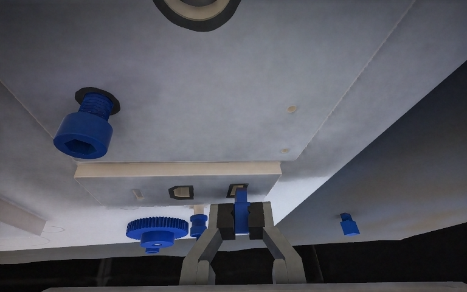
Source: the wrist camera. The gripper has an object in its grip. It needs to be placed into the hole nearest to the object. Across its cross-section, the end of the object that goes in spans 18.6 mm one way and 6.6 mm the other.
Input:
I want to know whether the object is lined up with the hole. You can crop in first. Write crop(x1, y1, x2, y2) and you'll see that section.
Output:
crop(190, 150, 290, 250)
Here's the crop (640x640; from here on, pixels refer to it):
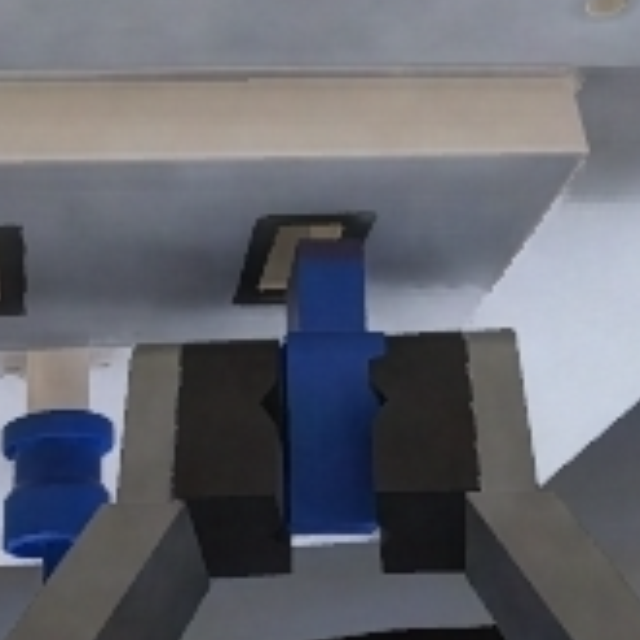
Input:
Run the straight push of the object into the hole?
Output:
Not yet. Tilt the object's tail end 4° right and 5° closer to the camera, pivoting on its leading end. Roll it 5° clockwise, as seen from its tail end. Move the object 2.3 mm left and 2.1 mm farther from the camera. Then slide it straight in.
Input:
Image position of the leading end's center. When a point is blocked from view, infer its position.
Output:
[321, 266]
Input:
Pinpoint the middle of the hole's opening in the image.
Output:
[299, 262]
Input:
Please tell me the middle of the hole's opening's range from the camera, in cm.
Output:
14.7 cm
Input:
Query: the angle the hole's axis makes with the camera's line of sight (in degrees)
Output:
68
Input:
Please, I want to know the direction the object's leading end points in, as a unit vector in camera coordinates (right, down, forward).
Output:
[-0.02, -0.87, 0.49]
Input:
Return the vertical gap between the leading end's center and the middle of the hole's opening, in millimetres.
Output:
1.6
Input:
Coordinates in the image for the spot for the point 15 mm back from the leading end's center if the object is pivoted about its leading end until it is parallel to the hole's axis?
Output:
[338, 408]
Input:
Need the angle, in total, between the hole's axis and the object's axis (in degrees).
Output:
7
